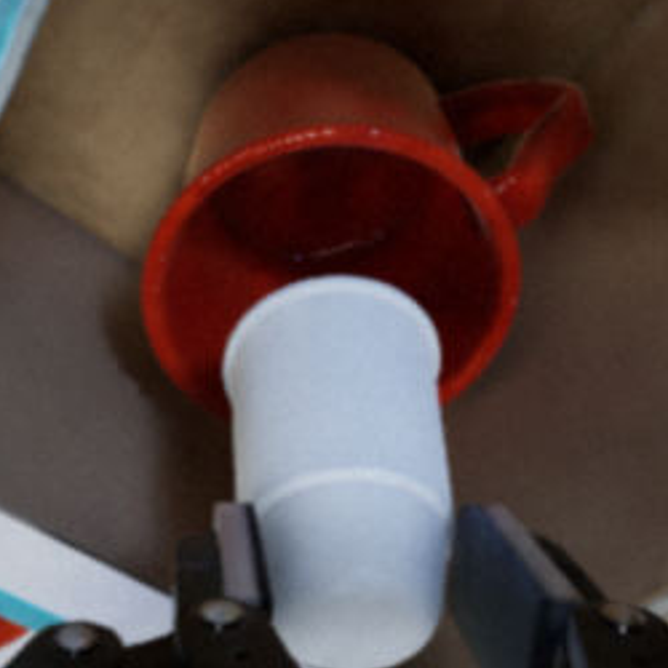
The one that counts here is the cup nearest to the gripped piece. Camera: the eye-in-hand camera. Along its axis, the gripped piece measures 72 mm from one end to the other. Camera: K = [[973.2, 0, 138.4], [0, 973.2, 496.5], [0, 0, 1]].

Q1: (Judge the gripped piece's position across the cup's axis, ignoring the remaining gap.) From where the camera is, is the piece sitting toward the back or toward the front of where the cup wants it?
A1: front
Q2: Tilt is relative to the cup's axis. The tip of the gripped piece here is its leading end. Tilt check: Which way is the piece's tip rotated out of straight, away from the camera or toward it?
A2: The tip is rotated 2° toward the camera.
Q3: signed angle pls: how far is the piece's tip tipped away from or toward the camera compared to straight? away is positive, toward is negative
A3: -2°
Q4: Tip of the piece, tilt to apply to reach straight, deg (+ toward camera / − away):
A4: -2°
